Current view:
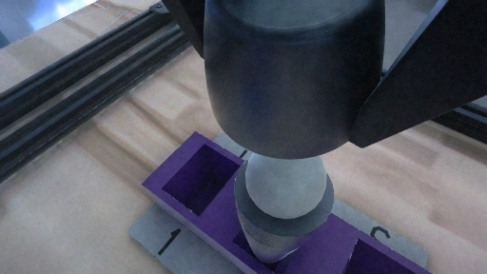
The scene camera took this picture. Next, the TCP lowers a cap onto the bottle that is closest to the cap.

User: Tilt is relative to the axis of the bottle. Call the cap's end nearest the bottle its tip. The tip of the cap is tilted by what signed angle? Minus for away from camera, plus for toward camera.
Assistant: -9.9°

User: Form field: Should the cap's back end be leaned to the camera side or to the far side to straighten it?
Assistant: The back end should be leaned 9.9° to the far side.

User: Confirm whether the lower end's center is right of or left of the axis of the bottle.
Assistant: left

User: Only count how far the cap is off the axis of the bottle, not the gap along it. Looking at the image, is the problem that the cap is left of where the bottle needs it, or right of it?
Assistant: It's left of it.

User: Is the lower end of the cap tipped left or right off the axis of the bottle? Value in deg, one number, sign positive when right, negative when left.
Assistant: 4.0

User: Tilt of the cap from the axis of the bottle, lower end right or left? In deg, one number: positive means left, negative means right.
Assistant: -4.0

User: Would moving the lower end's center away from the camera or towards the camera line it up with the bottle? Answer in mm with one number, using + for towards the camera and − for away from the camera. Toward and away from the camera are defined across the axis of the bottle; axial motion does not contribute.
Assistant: 1.3

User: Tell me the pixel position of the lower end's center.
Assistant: (288, 85)

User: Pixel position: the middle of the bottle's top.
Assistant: (289, 155)

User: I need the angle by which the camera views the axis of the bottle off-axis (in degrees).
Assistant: 33.2 degrees

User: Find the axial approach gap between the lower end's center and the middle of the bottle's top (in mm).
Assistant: 33.1 mm

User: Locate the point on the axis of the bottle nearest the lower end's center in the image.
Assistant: (302, 90)

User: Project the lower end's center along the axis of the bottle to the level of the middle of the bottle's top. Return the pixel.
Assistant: (279, 150)
